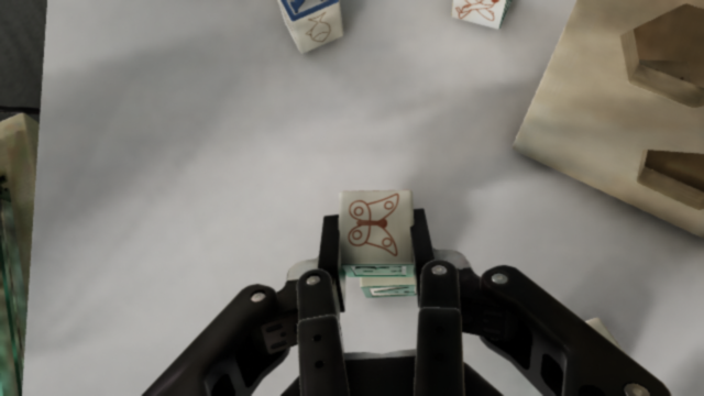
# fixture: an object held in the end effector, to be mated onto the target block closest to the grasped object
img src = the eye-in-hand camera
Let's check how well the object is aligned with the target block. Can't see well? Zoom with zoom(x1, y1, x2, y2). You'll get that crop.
zoom(300, 150, 480, 330)
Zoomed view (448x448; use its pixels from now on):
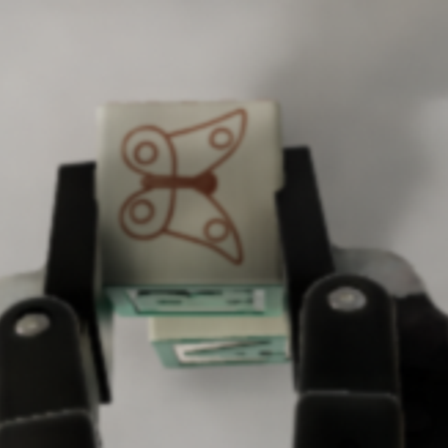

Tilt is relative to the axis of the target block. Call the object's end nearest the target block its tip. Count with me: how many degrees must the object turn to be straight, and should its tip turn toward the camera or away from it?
2.2 degrees, toward the camera.

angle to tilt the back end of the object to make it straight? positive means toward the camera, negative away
-2.2°

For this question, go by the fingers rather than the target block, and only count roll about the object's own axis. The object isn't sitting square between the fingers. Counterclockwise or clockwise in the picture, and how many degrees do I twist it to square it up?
Counterclockwise, 3.9°

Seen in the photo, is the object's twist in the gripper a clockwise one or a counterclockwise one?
It's a clockwise twist.

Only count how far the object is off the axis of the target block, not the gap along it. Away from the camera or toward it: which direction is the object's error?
Away from the camera.

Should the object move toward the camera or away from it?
toward

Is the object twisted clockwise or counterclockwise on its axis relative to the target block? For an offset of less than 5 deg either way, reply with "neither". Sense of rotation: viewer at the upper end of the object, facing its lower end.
neither

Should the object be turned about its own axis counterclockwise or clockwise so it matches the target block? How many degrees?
2.2 deg counterclockwise

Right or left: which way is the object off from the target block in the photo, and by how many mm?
Left, 4 mm

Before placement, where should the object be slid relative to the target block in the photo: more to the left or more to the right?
It should be slid more to the right.

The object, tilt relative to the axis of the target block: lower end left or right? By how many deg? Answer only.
0.5 deg left
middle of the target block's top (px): (227, 254)
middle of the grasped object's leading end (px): (198, 234)
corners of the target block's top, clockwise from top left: (142, 178), (304, 168), (317, 335), (147, 343)
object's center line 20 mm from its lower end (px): (193, 206)
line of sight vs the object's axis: 13.7 deg
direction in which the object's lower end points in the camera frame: [0.10, 0.33, 0.94]
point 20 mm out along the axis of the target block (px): (222, 223)

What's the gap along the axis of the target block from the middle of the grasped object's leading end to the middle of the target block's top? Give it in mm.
Hard to tell when looking along the axis: roughly 0 to 12 mm. A side view would help.
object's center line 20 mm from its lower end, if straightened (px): (191, 201)
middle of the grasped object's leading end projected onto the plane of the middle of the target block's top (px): (199, 235)
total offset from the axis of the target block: 6 mm
